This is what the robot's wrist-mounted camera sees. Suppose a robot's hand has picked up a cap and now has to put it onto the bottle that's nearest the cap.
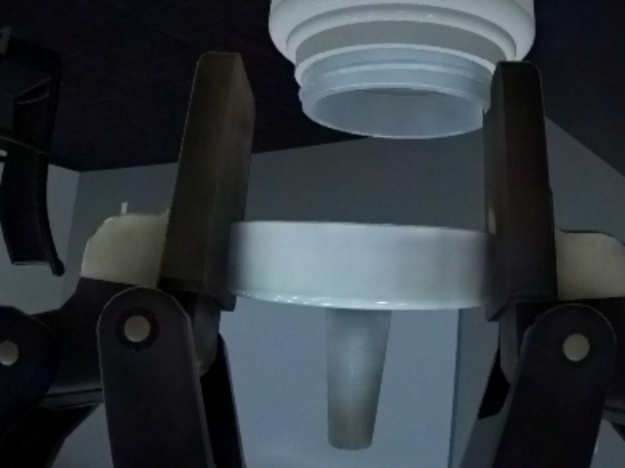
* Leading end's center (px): [362, 232]
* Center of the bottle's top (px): [398, 115]
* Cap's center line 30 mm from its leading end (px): [351, 424]
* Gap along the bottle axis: 21.7 mm
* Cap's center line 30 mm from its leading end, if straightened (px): [348, 425]
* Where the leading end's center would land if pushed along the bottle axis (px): [370, 98]

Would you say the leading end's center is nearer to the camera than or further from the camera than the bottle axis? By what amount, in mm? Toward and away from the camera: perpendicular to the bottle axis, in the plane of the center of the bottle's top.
Nearer, 9.5 mm

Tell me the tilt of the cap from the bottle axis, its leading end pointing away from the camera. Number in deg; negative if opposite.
-2

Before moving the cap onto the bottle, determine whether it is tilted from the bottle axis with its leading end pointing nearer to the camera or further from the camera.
Nearer
